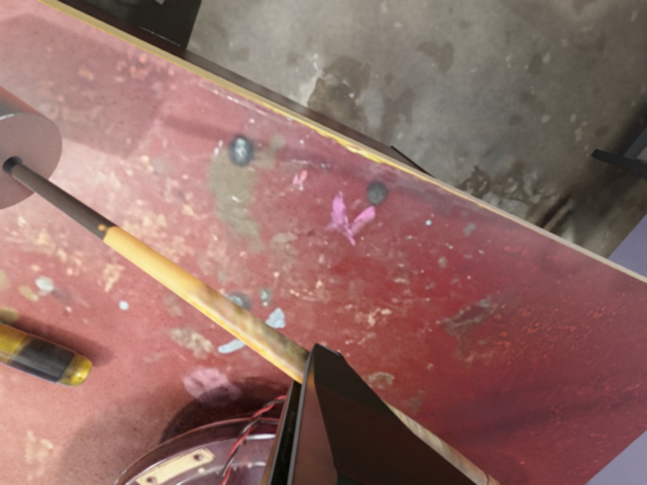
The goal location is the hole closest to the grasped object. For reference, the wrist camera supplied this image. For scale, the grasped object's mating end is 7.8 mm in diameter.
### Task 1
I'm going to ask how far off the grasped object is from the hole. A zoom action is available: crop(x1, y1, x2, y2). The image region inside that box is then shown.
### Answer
crop(0, 120, 100, 220)
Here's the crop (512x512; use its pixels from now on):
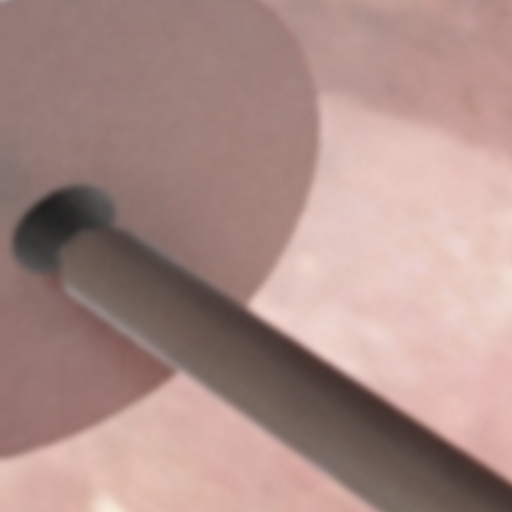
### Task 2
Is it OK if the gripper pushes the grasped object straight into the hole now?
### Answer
Not yet. Swing the grasped object's back end 7 deg farther from the camera, pivoting on its leading end. Move the grasped object 1.7 mm farther from the camera. Then guide it straight in.
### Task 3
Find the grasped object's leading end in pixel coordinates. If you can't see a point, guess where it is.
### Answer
(86, 251)
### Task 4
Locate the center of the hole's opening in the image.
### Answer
(64, 229)
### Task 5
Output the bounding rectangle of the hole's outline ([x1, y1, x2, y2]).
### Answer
[11, 184, 115, 274]
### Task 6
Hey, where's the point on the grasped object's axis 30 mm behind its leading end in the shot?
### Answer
(368, 446)
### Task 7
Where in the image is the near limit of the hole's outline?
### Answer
(31, 206)
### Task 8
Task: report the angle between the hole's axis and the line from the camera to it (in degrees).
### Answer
54 deg
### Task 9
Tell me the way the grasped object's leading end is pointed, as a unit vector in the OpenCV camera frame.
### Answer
[-0.83, -0.54, 0.10]
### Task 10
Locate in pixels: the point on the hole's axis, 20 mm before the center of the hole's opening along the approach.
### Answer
(266, 367)
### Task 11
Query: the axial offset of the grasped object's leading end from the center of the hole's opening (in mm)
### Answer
3.8 mm
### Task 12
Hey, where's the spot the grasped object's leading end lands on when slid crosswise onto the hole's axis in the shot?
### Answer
(102, 255)
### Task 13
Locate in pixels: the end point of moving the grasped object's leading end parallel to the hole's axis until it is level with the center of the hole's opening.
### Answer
(47, 224)
